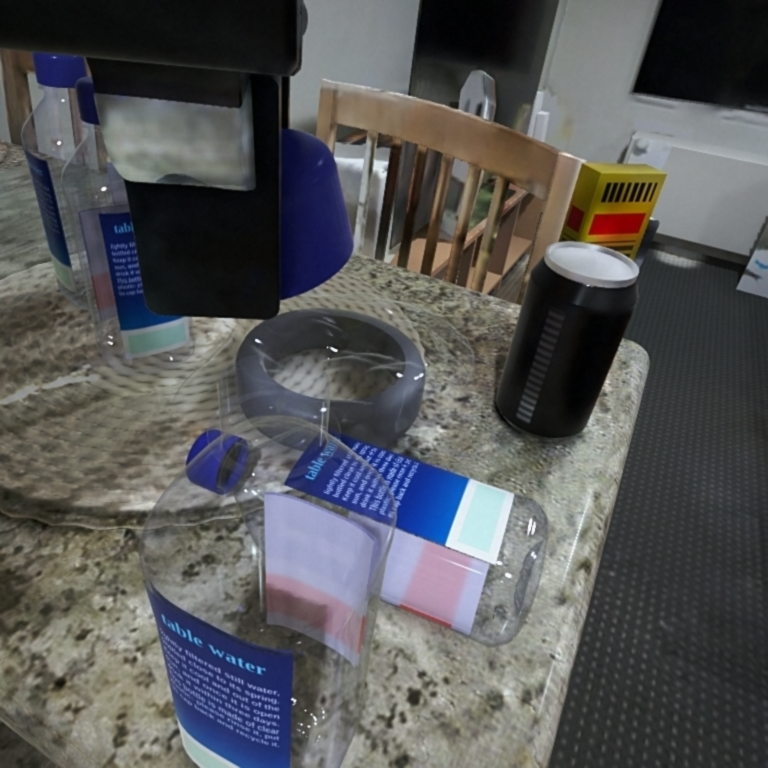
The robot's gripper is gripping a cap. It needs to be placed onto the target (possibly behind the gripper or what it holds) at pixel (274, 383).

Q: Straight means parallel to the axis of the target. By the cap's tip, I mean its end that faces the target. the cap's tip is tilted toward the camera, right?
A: no
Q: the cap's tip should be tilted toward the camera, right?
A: yes
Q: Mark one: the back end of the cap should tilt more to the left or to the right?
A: right
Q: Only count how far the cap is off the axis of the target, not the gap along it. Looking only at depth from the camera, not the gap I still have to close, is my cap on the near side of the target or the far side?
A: It's on the near side.
